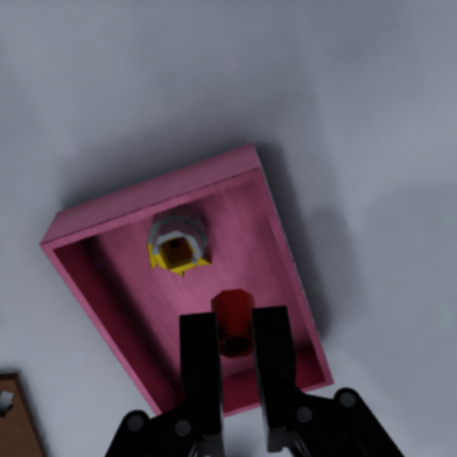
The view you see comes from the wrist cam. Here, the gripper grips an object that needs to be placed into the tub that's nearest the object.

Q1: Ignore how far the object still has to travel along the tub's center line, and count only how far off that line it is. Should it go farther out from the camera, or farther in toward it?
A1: Farther out from the camera, 27.9 mm.
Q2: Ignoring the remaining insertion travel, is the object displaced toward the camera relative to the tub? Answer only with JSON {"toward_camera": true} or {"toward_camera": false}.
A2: {"toward_camera": true}
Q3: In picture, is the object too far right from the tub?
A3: Yes
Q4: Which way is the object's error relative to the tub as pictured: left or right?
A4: Right
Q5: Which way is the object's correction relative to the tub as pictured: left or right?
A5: Left
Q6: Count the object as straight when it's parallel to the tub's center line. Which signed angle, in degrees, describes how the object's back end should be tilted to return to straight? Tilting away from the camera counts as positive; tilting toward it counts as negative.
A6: -15.9°
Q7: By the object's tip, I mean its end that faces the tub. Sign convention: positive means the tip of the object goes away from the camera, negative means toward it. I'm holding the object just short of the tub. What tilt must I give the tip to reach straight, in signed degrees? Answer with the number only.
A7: 15.9
